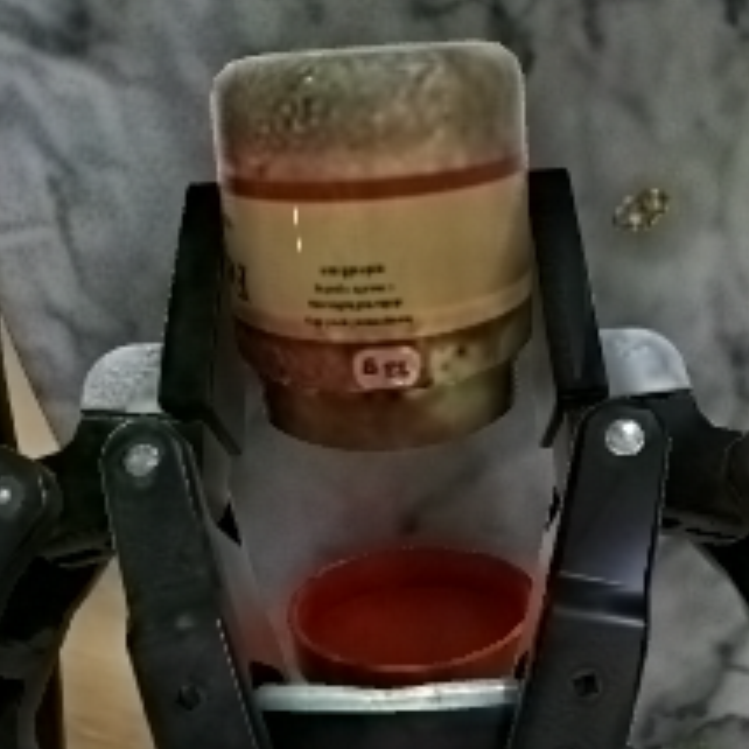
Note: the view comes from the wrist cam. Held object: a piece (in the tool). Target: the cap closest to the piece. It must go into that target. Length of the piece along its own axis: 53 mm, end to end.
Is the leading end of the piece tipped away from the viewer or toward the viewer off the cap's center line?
away
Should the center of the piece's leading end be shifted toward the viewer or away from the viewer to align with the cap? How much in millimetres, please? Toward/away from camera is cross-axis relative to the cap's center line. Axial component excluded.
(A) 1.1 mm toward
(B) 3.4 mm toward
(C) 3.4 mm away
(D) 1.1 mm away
C
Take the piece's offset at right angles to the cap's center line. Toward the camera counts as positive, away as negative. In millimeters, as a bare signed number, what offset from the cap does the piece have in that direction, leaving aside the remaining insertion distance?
3.4
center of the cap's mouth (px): (412, 601)
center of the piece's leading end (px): (389, 393)
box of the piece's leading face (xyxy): [262, 348, 517, 451]
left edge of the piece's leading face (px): (262, 399)
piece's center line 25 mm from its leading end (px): (378, 238)
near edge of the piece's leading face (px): (394, 451)
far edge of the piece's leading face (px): (386, 348)
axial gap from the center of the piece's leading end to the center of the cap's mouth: 40.4 mm
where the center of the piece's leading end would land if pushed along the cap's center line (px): (409, 611)
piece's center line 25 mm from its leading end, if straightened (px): (377, 235)
